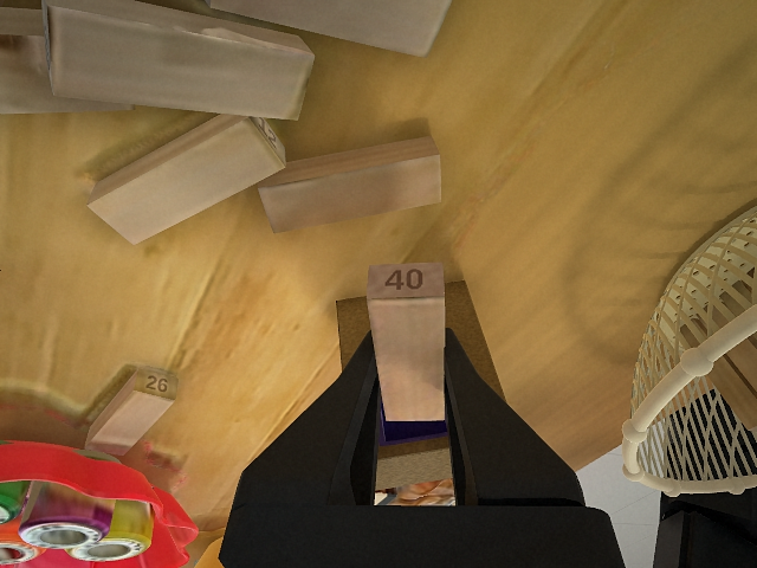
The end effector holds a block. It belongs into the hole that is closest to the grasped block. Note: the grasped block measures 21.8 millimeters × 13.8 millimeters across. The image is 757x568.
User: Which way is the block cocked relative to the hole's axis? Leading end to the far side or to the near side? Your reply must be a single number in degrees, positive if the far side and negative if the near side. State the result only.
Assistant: -1

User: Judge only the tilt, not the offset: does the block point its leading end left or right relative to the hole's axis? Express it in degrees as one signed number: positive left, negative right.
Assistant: 1

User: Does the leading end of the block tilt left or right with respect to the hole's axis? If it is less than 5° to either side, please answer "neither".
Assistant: neither

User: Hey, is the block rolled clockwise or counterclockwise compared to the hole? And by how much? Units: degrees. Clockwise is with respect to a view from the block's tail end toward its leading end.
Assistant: clockwise, 9°

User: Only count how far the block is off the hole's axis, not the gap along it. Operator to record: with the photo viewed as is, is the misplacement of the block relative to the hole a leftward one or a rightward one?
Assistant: Rightward

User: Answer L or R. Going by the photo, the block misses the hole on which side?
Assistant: R

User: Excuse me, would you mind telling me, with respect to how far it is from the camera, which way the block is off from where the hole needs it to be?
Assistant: Too near the camera

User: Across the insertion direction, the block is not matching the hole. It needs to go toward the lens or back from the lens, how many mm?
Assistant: Back from the lens, 1.9 mm.

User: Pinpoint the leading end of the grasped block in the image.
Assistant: (414,404)

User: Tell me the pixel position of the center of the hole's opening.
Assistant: (414,415)

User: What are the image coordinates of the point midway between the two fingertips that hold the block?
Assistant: (410,342)

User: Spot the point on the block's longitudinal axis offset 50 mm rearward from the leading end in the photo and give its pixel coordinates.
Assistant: (408,317)

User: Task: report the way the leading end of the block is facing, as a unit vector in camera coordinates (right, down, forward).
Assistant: [0.09, 0.70, 0.71]

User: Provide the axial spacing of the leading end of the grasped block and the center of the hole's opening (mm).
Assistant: 11.8 mm

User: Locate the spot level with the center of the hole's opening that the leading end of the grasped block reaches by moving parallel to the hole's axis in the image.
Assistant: (416,420)

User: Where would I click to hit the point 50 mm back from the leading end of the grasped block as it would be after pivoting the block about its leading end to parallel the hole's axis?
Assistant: (406,320)
